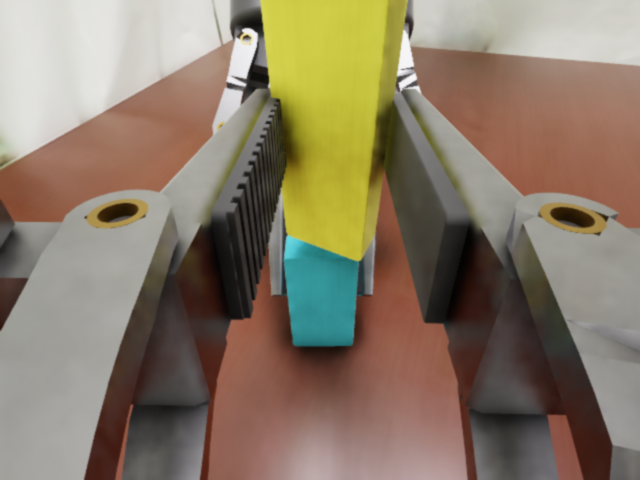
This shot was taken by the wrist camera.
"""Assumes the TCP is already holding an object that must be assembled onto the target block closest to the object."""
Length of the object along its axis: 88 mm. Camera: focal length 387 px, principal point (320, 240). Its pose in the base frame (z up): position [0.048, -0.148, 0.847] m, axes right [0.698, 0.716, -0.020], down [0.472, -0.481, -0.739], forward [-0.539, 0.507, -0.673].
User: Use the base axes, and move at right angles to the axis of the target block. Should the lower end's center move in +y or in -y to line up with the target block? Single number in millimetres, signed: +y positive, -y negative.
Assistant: 3

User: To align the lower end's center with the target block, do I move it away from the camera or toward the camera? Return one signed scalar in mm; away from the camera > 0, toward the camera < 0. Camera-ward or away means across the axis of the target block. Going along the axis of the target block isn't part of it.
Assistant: 8

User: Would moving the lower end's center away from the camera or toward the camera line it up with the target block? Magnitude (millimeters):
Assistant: Away, 8 mm

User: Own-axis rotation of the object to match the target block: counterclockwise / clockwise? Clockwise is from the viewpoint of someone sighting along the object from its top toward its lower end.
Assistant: Counterclockwise

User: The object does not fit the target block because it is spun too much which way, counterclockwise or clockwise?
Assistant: clockwise

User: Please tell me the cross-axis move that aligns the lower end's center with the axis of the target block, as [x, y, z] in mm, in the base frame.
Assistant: [-8.2, 3.1, 0.0]

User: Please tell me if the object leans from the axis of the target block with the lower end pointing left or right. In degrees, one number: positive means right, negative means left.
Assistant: -0.5

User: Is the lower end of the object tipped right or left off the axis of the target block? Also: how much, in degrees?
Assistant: Left, 0.5°

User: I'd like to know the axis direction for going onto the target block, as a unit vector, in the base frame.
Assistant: [0.00, 0.00, -1.00]

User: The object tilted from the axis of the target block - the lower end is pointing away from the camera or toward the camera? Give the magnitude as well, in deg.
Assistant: Away, 5.8°

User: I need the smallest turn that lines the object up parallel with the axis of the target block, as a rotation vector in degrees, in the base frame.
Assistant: [-4, -4, 0]

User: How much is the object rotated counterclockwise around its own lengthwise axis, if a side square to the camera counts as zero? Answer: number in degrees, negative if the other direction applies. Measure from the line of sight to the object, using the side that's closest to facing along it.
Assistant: -25.2

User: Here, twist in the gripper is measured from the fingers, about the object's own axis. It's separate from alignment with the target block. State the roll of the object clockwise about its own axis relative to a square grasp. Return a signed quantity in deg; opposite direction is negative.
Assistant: 25.4
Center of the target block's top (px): (321, 245)
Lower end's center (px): (330, 236)
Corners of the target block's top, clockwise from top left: (286, 233), (356, 232), (358, 258), (283, 259)
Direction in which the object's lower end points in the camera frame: [0.01, 0.67, 0.74]
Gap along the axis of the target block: 12 mm
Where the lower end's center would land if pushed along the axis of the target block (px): (330, 259)
